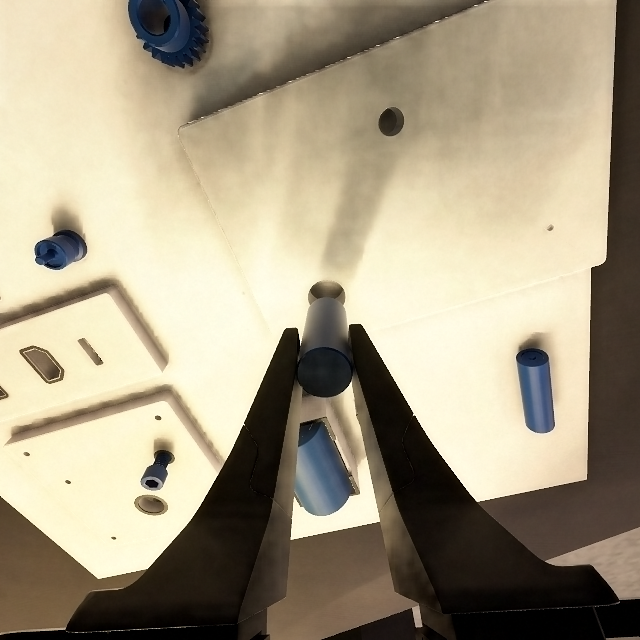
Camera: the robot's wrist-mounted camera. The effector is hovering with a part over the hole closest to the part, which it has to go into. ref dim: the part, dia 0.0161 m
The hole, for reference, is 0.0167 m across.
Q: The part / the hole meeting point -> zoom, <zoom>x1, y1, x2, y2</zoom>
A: <zoom>240, 250, 440, 450</zoom>
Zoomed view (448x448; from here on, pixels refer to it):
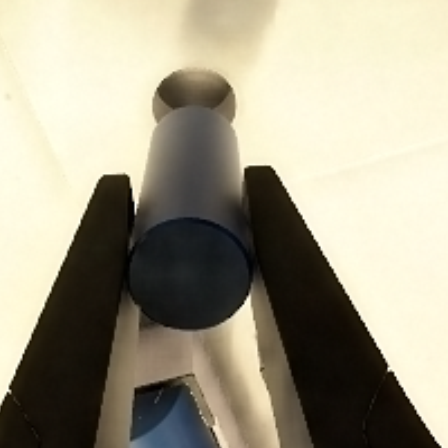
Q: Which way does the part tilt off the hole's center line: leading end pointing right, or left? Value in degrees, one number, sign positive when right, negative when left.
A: +1
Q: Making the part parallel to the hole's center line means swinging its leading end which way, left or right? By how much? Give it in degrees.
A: left, 1°
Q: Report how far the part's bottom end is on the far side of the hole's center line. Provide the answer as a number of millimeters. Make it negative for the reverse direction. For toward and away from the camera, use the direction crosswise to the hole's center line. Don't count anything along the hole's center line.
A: -0.1
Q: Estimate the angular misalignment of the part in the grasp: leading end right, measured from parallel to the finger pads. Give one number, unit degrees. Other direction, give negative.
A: +2
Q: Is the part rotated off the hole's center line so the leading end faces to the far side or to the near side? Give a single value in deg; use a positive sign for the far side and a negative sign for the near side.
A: +9
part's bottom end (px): (194, 147)
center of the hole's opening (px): (194, 106)
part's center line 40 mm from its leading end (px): (190, 245)
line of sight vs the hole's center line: 25°
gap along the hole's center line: 17.6 mm
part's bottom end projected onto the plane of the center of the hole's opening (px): (192, 105)
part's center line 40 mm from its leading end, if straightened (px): (199, 283)
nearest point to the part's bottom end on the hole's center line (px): (196, 147)
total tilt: 9°
